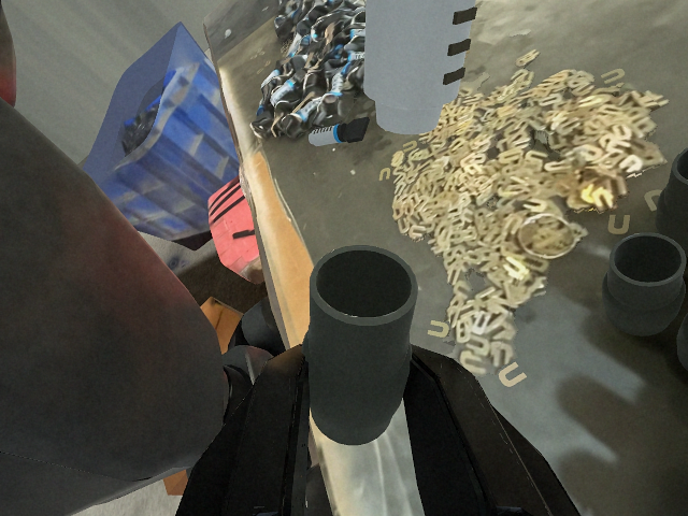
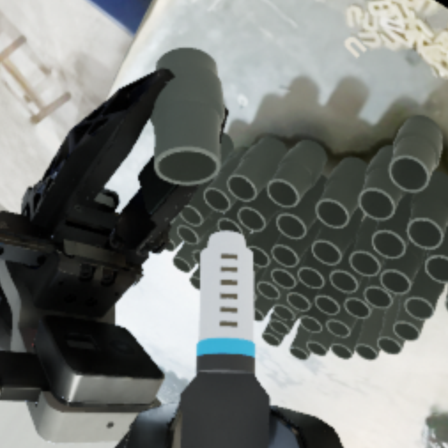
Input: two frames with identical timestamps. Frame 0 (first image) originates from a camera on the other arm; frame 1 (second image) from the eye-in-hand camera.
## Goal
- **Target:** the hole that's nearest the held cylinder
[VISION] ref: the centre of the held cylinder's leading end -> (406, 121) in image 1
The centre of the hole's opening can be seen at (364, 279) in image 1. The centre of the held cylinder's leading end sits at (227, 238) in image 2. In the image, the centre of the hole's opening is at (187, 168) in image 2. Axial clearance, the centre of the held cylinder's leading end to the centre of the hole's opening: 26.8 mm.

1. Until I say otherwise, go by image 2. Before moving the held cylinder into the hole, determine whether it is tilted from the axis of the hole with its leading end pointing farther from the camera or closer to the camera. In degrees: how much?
farther, 1°

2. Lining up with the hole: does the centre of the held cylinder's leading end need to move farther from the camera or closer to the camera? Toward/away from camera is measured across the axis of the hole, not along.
farther

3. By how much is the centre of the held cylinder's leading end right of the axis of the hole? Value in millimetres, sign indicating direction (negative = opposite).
11.2
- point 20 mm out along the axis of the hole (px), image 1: (371, 188)
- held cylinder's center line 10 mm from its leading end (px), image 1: (414, 54)
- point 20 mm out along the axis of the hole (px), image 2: (187, 222)
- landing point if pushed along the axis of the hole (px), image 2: (223, 163)
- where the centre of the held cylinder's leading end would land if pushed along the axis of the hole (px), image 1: (389, 246)

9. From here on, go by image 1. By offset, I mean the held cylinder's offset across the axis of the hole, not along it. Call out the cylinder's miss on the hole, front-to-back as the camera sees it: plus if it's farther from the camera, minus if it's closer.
+10.6 mm

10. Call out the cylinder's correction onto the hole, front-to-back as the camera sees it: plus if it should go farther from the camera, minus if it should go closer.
-10.6 mm
